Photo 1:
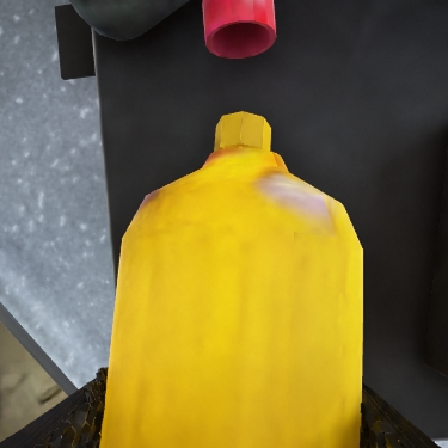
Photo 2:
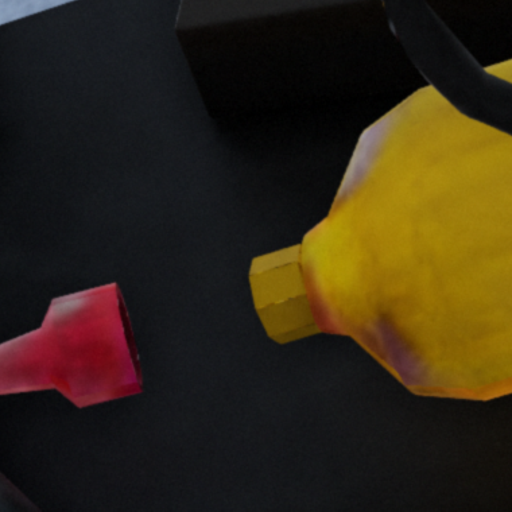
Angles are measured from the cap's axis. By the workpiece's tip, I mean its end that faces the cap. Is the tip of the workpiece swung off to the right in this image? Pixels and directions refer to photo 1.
Yes.

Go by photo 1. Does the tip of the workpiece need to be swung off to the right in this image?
No.

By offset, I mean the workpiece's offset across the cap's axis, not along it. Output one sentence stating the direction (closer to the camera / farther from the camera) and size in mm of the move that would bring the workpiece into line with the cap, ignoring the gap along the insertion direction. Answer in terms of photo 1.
Move it 2 mm farther from the camera.

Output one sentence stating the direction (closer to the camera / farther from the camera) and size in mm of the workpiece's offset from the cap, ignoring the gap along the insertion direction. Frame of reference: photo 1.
The workpiece is 2 mm closer to the camera.

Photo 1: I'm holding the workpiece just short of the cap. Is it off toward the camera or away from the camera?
It's off toward the camera.

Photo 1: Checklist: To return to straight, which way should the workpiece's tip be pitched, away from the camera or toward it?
The tip should be pitched 14° toward the camera.

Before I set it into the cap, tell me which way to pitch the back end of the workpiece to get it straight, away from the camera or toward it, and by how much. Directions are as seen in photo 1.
Away from the camera by 14°
